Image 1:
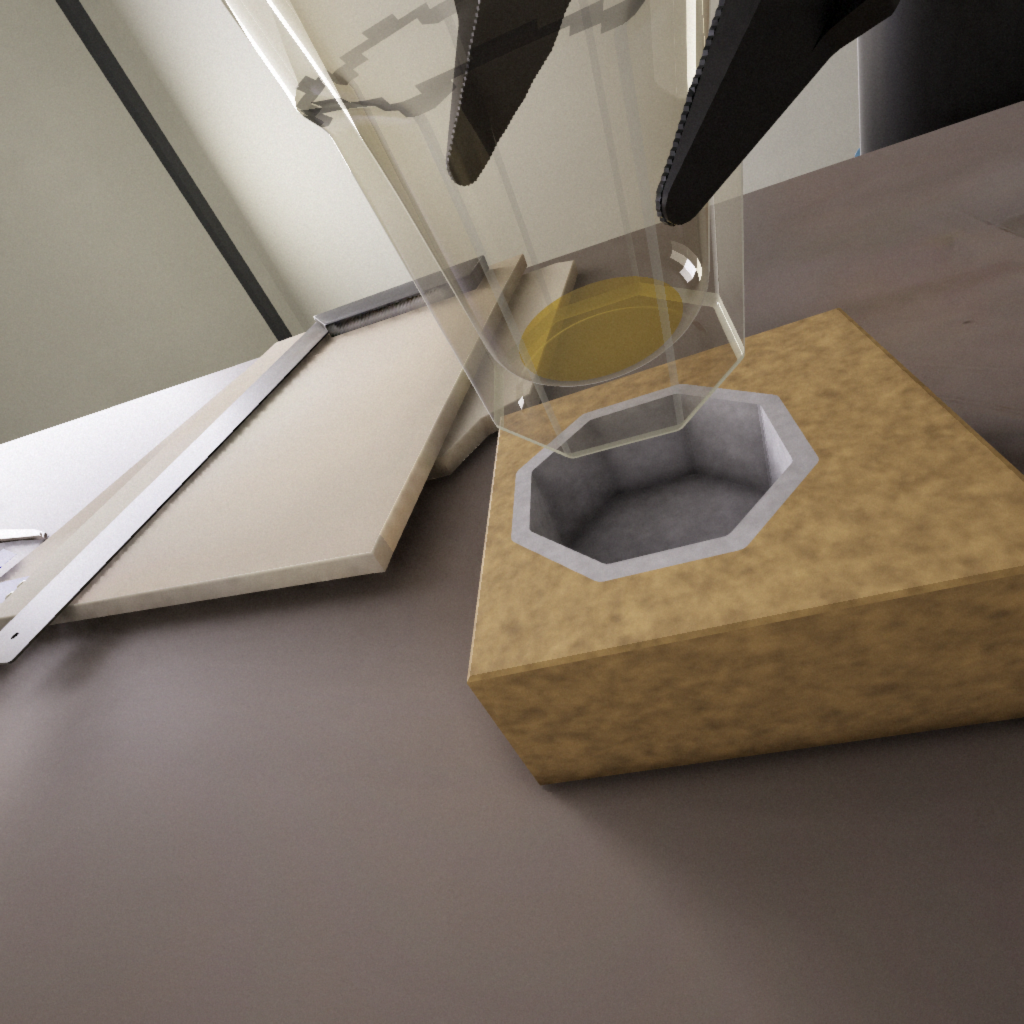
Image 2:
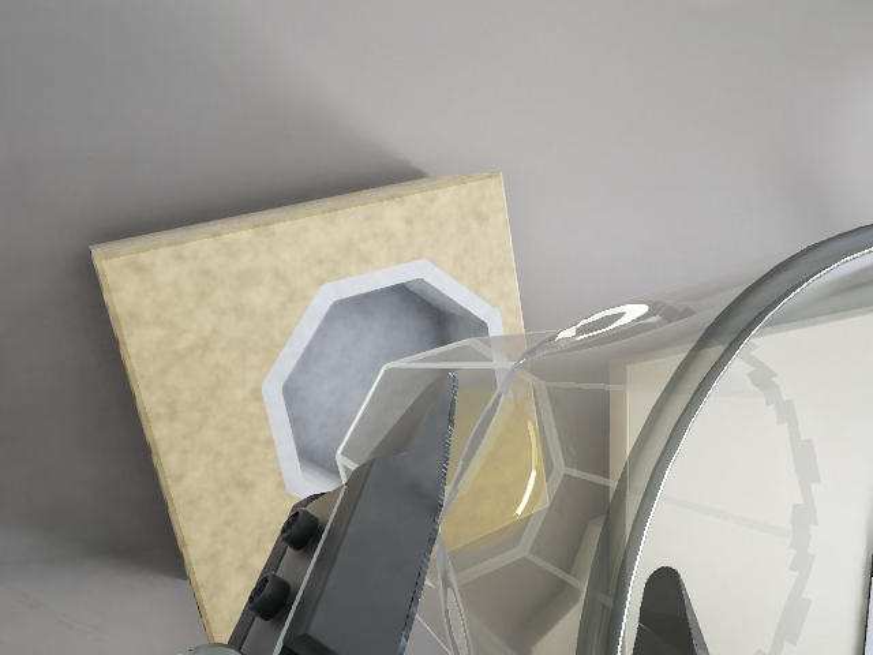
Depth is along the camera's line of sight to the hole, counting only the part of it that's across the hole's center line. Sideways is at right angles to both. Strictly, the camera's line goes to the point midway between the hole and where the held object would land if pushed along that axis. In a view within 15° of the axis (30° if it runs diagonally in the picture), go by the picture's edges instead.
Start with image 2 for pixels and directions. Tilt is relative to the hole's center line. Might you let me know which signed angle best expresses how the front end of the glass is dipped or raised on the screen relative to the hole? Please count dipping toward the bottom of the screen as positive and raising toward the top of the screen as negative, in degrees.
+6°
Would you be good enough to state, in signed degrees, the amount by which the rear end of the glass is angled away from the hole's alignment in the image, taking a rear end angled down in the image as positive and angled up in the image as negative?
-6°
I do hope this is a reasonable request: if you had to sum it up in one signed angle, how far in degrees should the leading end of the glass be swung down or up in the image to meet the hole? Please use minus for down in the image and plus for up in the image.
+6°
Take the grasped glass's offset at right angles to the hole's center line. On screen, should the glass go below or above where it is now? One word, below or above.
above
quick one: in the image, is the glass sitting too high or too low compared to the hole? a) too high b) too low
b
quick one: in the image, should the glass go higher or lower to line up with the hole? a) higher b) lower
a
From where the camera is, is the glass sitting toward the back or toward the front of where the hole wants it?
back
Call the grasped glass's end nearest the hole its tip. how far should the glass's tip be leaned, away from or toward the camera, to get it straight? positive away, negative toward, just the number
-9°
